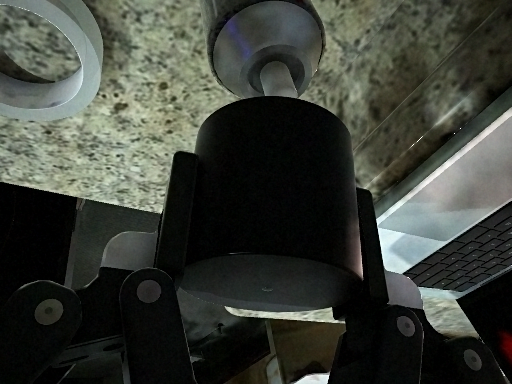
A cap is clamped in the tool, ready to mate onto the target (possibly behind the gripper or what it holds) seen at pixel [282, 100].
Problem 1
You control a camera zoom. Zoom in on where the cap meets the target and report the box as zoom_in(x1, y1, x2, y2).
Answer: zoom_in(140, 30, 420, 310)
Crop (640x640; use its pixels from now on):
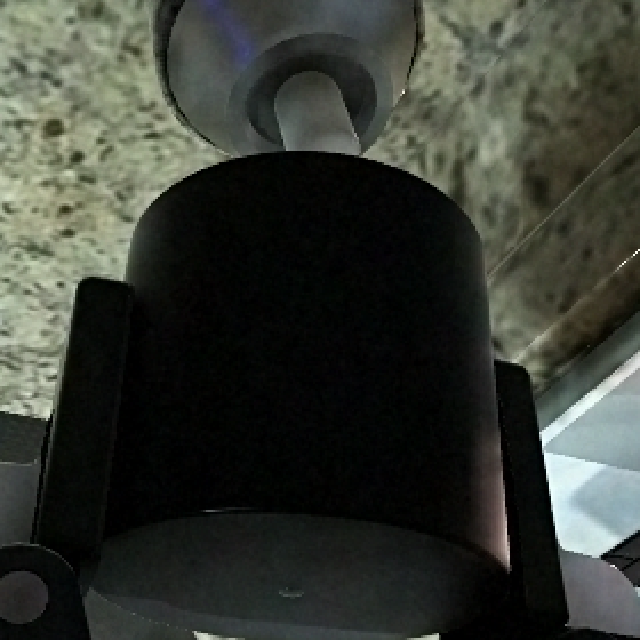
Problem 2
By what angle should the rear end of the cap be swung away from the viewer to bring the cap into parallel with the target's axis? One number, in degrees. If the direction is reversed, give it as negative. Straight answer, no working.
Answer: -4
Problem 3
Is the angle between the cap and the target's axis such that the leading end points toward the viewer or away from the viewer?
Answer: Toward
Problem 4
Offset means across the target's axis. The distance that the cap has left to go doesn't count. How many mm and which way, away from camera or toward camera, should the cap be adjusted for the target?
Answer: 3.6 mm away from the camera.
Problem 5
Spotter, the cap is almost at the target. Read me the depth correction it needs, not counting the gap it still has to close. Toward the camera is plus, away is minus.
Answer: -3.6 mm
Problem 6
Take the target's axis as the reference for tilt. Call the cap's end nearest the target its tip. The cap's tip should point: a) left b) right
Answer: a
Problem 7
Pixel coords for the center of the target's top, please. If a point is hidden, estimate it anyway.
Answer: (326, 161)
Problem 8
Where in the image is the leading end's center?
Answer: (305, 275)
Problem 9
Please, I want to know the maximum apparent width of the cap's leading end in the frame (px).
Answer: 355
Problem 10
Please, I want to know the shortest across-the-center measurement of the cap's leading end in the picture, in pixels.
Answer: 216
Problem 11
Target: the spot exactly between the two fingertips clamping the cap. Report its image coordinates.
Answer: (294, 346)
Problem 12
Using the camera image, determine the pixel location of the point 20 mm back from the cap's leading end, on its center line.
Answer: (299, 395)
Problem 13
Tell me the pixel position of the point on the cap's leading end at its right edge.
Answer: (485, 258)
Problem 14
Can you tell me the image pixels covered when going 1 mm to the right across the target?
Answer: 6.1
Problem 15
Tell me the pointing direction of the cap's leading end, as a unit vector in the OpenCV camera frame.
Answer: [0.06, -0.86, 0.51]
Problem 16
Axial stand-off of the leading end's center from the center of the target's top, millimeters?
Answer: 27.0 mm
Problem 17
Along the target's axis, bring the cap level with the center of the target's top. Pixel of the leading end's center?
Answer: (274, 159)
